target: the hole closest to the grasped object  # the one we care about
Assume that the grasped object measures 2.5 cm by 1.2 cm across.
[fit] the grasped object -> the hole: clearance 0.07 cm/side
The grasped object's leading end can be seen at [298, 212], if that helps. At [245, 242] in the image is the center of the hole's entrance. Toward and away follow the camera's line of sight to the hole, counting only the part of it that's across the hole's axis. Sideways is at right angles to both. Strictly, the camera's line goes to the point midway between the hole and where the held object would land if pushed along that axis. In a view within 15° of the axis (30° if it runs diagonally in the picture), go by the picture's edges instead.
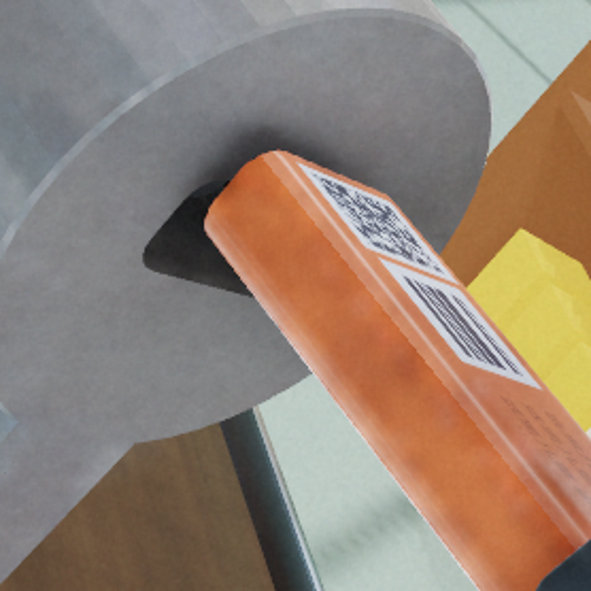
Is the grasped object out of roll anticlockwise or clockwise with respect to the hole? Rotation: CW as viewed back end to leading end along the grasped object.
Clockwise
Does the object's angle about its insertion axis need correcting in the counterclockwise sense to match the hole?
Yes.
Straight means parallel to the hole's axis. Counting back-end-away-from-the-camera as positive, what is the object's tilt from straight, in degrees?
-2 degrees
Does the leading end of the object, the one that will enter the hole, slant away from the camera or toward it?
away
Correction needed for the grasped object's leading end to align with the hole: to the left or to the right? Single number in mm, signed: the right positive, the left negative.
-6.4
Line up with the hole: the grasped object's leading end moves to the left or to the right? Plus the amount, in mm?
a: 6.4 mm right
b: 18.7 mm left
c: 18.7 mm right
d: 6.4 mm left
d
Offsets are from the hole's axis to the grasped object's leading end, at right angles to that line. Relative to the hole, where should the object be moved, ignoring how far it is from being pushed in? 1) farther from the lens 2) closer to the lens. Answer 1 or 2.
1
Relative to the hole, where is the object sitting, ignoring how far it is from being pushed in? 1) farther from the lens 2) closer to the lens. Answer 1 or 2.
2
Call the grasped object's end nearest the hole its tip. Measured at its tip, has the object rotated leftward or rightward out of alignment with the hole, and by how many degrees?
Leftward, 2°
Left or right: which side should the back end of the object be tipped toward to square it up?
Left
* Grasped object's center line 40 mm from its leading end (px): [509, 476]
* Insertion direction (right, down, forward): [-0.51, -0.68, 0.53]
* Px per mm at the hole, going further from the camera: 5.1
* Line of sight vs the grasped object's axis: 54 degrees
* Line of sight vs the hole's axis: 57 degrees
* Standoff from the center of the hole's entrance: 5.4 mm
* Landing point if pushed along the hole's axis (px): [272, 177]
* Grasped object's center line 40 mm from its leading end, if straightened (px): [503, 490]
